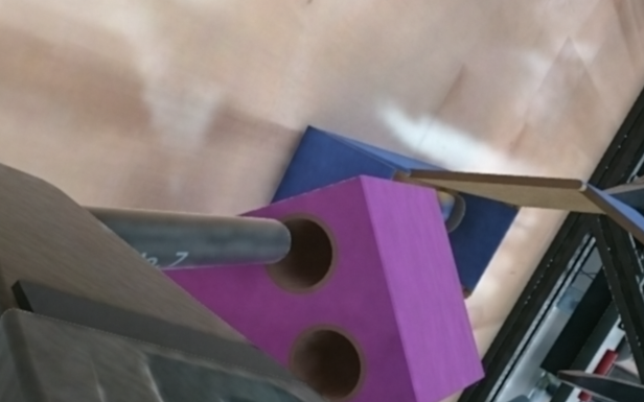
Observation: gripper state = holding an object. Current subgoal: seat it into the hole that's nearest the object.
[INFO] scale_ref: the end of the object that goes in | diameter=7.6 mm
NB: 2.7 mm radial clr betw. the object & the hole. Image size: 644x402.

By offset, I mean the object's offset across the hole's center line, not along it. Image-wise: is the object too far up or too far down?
Too far up

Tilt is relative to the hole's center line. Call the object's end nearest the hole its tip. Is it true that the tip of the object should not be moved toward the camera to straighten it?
No

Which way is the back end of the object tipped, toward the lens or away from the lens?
Toward the lens

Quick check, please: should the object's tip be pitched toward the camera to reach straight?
Yes

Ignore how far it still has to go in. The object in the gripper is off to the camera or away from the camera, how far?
To the camera, 3 mm.

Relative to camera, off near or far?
Near
